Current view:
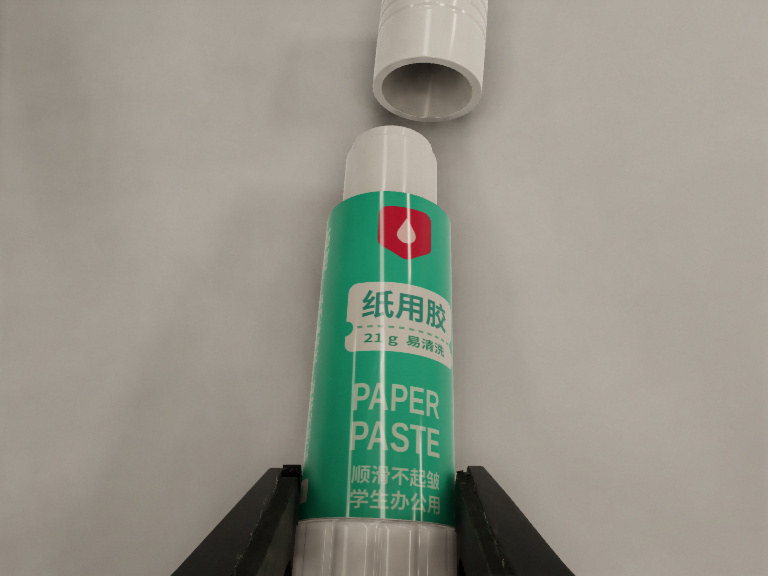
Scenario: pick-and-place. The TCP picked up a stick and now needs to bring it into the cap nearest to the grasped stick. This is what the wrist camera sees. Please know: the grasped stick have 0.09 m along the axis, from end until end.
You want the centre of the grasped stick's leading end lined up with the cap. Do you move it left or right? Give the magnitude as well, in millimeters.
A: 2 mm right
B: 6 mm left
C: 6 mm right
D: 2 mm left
C

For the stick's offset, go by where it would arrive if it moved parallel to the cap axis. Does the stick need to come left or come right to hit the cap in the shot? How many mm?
Right, 6 mm

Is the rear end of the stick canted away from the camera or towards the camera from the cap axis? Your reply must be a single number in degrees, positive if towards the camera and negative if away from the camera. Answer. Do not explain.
11.5

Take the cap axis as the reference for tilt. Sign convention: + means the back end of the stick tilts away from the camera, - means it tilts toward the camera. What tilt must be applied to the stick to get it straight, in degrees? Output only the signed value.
+11.5

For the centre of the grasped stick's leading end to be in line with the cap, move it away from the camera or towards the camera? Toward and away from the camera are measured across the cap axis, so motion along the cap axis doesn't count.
away

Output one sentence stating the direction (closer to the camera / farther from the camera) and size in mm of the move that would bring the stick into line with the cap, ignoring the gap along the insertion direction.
Move it 3 mm farther from the camera.

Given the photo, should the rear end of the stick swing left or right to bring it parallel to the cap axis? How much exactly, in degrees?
3.2 degrees left

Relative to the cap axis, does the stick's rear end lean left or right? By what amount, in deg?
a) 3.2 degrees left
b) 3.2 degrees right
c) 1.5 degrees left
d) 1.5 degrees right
b
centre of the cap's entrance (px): (426, 92)
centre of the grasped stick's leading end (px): (391, 153)
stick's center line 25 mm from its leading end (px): (387, 252)
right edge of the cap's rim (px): (472, 96)
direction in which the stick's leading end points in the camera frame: [0.04, -0.89, 0.46]
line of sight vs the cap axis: 55.5 degrees
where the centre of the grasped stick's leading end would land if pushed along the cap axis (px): (399, 81)
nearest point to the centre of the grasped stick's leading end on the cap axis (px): (420, 162)
